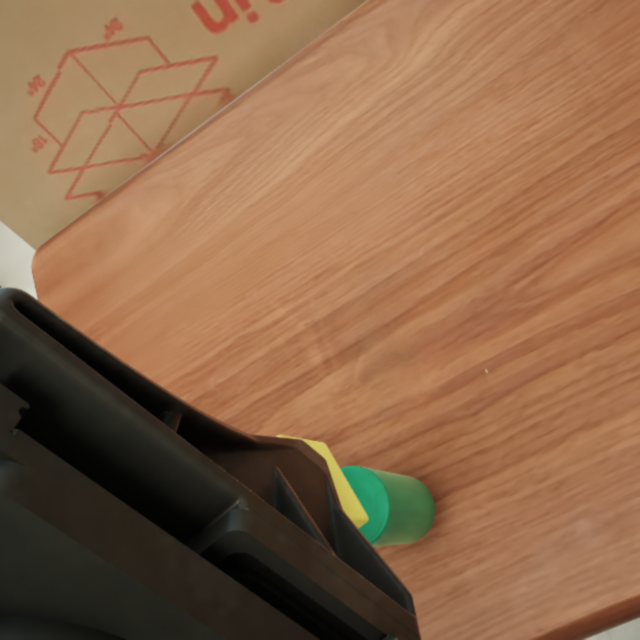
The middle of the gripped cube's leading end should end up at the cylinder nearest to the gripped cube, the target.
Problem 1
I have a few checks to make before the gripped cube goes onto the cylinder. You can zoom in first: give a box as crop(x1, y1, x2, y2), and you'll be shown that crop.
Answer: crop(250, 410, 440, 600)
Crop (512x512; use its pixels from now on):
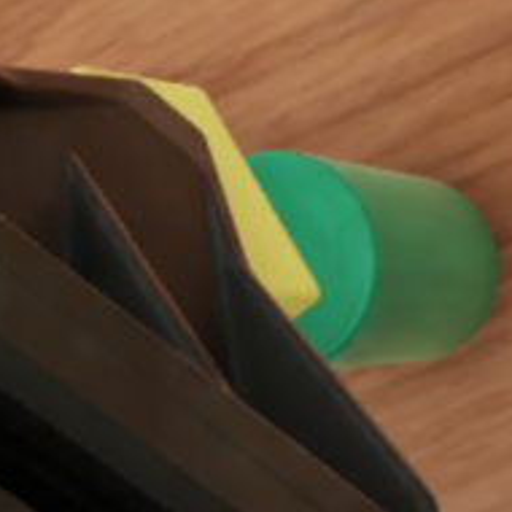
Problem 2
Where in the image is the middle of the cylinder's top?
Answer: (272, 260)
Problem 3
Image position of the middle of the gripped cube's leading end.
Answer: (179, 253)
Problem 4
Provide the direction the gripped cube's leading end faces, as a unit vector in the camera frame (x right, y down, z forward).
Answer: [0.51, 0.24, 0.83]
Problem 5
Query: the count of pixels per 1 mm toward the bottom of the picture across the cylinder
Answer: 7.7
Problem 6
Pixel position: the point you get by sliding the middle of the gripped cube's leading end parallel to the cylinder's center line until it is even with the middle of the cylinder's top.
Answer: (251, 256)
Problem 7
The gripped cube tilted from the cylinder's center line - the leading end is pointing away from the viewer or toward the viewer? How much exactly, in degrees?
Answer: Toward, 5°
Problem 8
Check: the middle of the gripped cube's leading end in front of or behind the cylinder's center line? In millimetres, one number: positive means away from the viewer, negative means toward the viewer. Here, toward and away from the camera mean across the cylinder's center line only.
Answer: +3.0
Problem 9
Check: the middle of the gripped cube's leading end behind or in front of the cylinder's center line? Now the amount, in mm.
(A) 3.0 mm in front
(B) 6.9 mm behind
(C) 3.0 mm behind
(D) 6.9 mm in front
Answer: C
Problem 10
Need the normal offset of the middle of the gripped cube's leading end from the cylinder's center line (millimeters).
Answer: 3.0 mm
